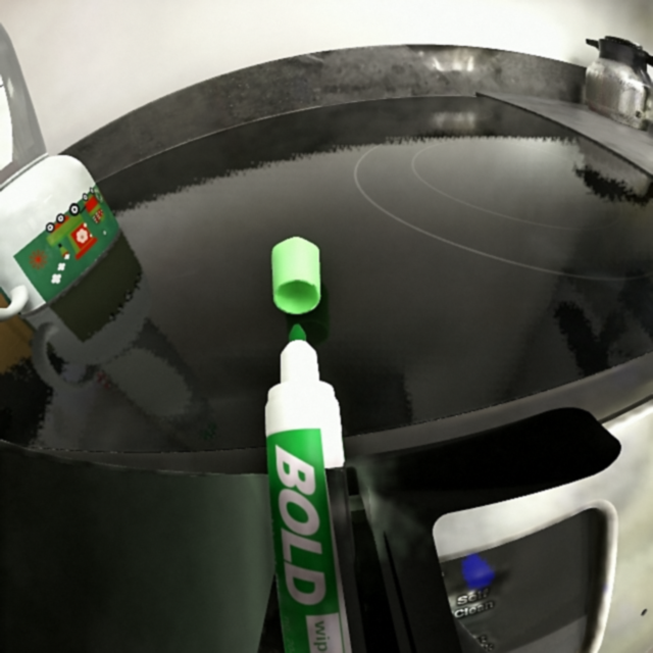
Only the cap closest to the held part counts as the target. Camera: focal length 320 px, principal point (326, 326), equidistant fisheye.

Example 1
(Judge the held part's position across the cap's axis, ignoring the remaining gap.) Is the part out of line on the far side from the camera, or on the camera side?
On the camera side, 7.5 mm.
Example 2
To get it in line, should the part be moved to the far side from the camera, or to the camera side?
To the far side from the camera, 7.5 mm.
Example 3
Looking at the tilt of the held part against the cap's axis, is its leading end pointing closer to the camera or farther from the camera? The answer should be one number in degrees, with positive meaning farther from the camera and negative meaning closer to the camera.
-11
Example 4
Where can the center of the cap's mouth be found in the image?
(297, 297)
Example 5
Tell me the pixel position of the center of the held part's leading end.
(296, 325)
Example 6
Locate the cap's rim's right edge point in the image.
(318, 296)
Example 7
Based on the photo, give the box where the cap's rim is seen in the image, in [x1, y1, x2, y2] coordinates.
[275, 281, 318, 312]
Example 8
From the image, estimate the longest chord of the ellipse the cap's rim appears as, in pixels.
43 px
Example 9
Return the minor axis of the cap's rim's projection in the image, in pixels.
32 px
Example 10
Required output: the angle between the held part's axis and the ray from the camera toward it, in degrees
58 deg
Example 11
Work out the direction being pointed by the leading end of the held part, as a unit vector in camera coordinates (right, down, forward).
[-0.10, -0.84, 0.53]
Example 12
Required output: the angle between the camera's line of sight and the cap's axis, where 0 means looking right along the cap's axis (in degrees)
42 deg
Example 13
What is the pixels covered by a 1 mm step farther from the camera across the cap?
2.3
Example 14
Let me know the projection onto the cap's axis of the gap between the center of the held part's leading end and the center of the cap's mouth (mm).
19.7 mm
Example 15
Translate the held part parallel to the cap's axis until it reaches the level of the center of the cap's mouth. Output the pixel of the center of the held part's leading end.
(295, 279)
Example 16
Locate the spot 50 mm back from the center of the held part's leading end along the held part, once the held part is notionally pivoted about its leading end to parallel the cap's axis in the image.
(308, 520)
